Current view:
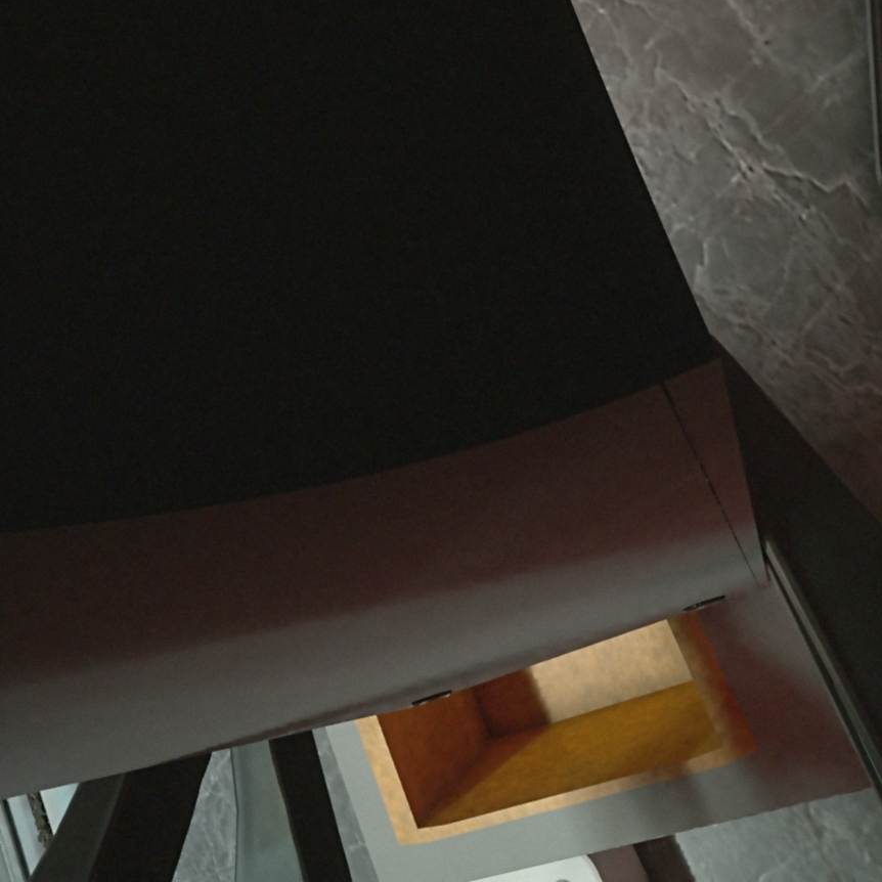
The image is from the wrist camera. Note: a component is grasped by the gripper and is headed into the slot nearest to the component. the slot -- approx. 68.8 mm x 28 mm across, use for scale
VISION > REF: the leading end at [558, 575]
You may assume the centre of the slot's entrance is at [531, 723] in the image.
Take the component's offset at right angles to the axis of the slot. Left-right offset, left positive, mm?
-9.2 mm
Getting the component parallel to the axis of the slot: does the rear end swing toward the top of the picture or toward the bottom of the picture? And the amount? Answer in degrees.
18.8° down
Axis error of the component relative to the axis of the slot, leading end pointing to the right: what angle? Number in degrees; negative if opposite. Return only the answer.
-1.0
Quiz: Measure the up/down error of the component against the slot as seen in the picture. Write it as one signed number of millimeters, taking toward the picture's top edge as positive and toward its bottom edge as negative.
+33.1 mm
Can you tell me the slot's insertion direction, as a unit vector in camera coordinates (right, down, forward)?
[0.35, 0.01, 0.93]
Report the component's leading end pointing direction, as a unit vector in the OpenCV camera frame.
[0.32, 0.34, 0.89]
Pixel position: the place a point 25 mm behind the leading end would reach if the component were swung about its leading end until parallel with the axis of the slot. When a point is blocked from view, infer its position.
[506, 622]
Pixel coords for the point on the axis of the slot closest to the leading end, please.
[511, 750]
